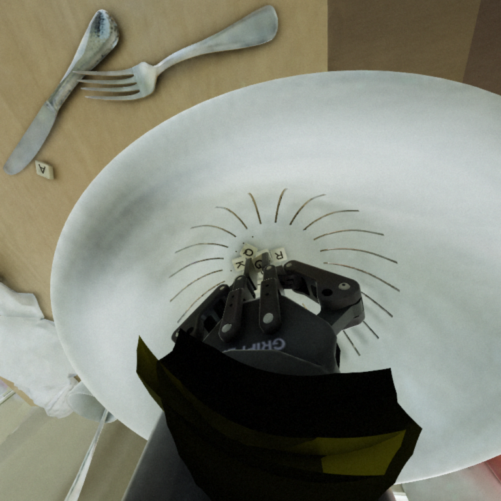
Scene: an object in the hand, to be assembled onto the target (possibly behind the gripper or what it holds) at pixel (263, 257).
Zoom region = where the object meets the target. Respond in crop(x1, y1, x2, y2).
crop(200, 200, 300, 300)
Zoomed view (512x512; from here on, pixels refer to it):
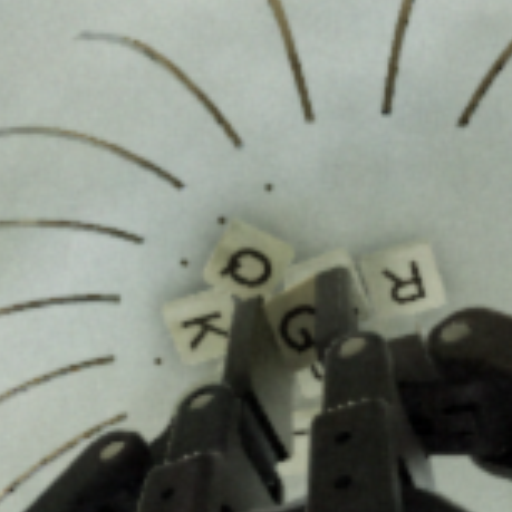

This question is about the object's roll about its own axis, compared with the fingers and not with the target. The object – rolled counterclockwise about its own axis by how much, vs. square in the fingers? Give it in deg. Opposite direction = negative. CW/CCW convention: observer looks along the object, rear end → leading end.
+10

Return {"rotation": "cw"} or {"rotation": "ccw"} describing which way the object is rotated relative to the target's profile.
{"rotation": "ccw"}

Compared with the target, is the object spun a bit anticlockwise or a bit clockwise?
anticlockwise

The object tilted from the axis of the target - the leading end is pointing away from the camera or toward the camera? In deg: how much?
Hard to tell from this view: somewhere between 13 degrees toward and 16 degrees away. I'd look again from closer, or from another side.

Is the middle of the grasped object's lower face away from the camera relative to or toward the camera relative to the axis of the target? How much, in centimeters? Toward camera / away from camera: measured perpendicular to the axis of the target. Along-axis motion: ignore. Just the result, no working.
toward, 0.14 cm

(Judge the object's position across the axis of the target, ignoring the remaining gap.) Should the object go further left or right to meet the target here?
right

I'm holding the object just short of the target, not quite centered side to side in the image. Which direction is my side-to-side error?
Leftward.

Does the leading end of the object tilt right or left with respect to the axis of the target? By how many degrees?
Hard to tell from this view: probably between 19 degrees left and 10 degrees right. A closer look or another angle would help.

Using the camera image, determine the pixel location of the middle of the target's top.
(325,294)

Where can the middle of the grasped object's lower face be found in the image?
(305,320)

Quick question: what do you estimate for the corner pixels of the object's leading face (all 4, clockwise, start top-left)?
(252,307), (317,268), (358,334), (292,370)

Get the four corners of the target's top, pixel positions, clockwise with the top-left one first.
(279,276), (345,250), (371,312), (306,335)

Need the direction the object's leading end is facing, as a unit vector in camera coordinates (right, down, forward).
[0.13, -0.22, 0.97]

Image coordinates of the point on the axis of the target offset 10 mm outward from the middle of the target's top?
(325,309)

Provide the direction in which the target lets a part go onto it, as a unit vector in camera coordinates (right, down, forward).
[0.08, -0.34, 0.94]

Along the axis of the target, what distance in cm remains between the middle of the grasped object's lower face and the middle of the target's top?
2.00 cm

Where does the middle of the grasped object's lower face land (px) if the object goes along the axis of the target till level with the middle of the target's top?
(306,289)

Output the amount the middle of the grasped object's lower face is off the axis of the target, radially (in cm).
0.53 cm
